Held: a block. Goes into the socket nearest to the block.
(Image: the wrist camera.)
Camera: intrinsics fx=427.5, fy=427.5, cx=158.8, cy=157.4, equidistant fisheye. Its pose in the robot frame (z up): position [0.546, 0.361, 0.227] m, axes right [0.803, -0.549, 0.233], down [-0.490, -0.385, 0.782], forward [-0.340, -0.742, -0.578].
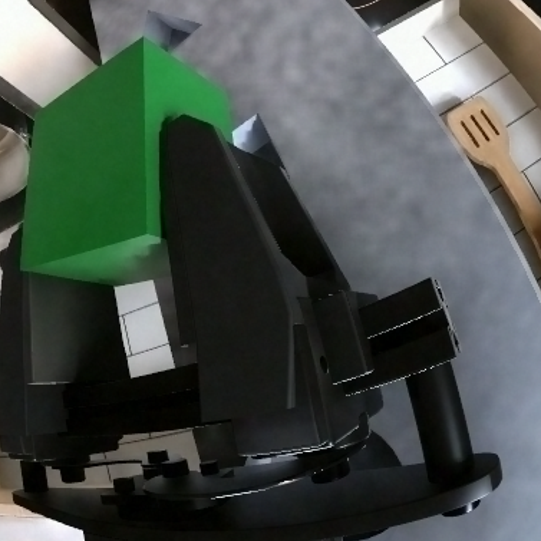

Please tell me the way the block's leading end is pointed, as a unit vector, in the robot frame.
[0.17, -0.98, 0.02]
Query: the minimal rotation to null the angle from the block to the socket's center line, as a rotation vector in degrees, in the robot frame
[1, 0, -1]
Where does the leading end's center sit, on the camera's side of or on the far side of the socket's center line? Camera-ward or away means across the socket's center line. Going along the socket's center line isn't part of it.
camera's side
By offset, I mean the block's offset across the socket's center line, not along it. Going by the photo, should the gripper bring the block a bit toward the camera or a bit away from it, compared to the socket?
A bit away from the camera, 2 mm.
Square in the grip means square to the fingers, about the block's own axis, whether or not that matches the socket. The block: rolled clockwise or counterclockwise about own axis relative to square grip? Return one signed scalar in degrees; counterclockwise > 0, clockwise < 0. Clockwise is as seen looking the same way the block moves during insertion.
-10
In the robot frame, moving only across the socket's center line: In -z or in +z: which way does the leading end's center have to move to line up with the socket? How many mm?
-z, 2 mm
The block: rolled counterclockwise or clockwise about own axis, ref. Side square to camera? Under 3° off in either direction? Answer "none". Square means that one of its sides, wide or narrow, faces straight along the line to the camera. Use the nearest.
counterclockwise
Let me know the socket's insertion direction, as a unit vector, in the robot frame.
[0.16, -0.99, 0.00]
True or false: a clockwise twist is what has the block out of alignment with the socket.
True
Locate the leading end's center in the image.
[170, 194]
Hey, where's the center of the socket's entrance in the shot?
[225, 214]
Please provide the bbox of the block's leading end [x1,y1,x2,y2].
[116, 94, 246, 286]
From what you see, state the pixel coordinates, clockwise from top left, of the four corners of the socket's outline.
[153, 188], [258, 112], [320, 246], [188, 315]
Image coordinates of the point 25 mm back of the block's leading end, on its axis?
[82, 161]
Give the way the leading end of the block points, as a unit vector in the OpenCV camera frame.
[0.68, 0.31, 0.66]
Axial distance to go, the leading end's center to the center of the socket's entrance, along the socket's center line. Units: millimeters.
26 mm
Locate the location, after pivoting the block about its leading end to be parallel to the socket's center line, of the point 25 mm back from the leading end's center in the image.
[84, 162]
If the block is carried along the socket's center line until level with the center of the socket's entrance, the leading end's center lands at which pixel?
[231, 217]
